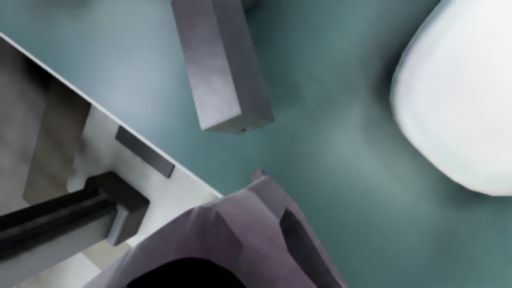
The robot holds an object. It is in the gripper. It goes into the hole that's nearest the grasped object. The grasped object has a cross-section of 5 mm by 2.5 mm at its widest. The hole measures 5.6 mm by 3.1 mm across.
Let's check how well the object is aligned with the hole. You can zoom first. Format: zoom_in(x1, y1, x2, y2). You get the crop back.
zoom_in(200, 80, 300, 180)
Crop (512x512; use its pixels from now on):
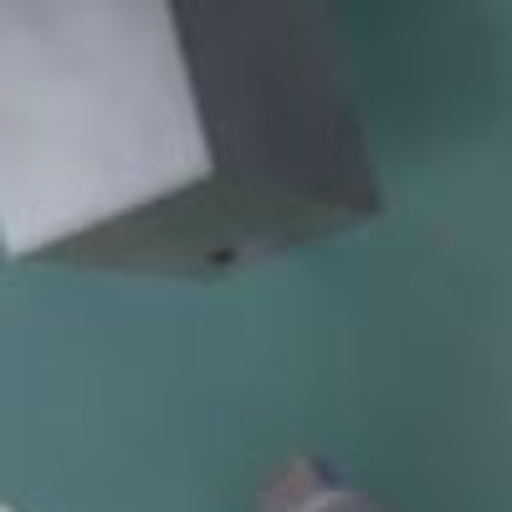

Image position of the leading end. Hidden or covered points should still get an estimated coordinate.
[283, 470]

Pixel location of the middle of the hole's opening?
[251, 246]

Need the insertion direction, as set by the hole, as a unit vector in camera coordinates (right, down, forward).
[-0.26, -0.95, 0.18]

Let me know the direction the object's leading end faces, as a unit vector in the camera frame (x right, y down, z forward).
[-0.53, -0.80, 0.27]

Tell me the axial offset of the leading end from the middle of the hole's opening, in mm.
13.8 mm

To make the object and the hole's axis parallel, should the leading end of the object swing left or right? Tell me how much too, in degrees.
right, 17.7 degrees

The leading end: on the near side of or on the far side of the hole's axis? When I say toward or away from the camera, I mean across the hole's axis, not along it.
far side

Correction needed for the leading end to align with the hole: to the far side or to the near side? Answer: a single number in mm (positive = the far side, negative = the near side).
-2.9

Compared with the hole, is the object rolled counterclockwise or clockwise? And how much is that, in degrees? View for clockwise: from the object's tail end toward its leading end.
Unclear from this view: probably between 3.0 degrees clockwise and 28.0 degrees counterclockwise. A closer look or another angle would help.

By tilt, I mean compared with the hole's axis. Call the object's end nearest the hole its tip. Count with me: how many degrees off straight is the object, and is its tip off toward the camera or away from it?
6.7 degrees, away from the camera.

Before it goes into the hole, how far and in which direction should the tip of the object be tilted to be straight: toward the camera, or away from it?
6.7° toward the camera

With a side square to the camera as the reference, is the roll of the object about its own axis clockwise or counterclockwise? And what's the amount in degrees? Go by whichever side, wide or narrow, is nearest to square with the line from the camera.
Hard to tell from this view: somewhere between 3.0 degrees counterclockwise and 34.0 degrees counterclockwise. A closer look or another angle would help.

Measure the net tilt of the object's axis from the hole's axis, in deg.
18.9 degrees
